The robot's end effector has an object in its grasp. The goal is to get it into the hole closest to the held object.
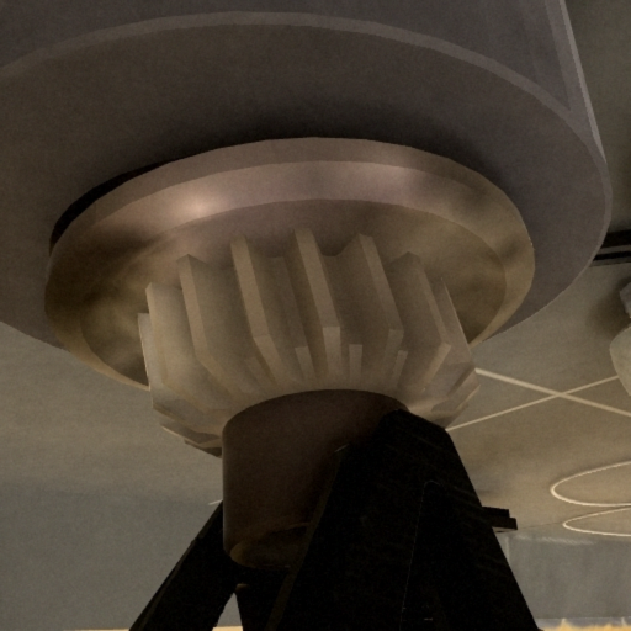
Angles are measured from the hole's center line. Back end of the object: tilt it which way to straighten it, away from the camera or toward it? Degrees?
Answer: Away from the camera, 4°
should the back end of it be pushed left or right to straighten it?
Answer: left
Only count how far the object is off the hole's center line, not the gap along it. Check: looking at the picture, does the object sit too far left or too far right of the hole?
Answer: Too far right
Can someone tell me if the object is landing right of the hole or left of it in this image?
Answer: It's landing right of it.
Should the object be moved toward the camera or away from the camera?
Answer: away from the camera
